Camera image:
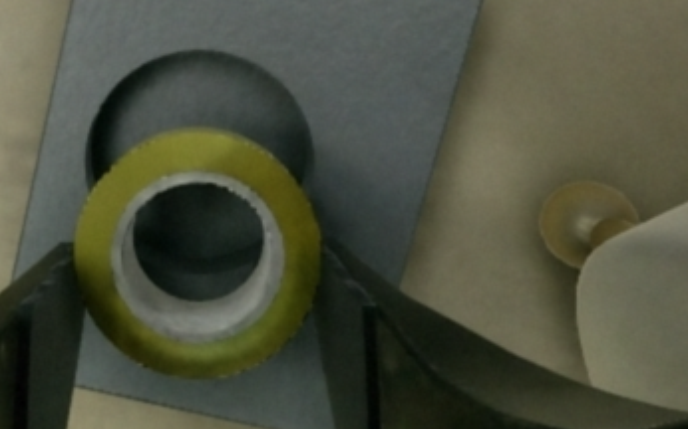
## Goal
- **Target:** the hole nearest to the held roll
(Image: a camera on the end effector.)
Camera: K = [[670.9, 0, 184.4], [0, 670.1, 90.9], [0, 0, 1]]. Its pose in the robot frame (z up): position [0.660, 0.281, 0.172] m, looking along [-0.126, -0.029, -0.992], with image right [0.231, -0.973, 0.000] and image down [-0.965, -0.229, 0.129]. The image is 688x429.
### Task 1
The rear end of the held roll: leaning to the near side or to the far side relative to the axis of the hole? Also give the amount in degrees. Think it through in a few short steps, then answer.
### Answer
If it were straight, the held roll would be seen about 20° from end-on
It's seen about 13° from end-on
Its rear end leans 20 - 13 = 7° to the near side, so its leading end points to the far side
Answer: Near side, 7 degrees

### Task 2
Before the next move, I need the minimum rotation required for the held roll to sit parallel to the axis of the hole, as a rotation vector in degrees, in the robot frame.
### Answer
[3, -6, 0]

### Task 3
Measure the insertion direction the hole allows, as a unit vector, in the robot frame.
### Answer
[0.00, 0.00, -1.00]

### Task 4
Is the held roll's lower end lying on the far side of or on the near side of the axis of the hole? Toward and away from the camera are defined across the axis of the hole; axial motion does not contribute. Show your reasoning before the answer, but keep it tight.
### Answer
Leading end at (198, 236), hole at (199, 164)
Gap along the axis ≈ 9.3 mm
Pushed straight in, it lands at (197, 222)
Its miss has a component of 58.0 px to the far side
Scale that way ≈ 4.17 px/mm
Offset = 58.0 / 4.17 = 13.9 mm
Answer: Far side

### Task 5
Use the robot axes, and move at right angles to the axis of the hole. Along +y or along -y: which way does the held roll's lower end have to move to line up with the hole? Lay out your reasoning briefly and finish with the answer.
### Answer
Move right ≈ 1.4 mm, along [0.30, -0.95, 0.00]
Move to the far side ≈ -13.9 mm, along [-0.95, -0.30, 0.00]
y: 1.4 × -0.95 + -13.9 × -0.3 = 2.8 mm
Answer: +y

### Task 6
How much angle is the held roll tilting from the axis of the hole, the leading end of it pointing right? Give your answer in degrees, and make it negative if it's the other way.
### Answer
1

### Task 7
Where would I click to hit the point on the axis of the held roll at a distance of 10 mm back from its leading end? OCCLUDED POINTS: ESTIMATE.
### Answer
(197, 248)

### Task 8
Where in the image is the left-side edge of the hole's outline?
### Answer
(85, 172)

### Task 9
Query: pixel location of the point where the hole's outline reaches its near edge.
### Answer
(191, 50)

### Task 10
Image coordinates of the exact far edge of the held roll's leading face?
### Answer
(205, 345)

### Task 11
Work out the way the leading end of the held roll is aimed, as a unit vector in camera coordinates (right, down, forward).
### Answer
[0.03, -0.02, 1.00]
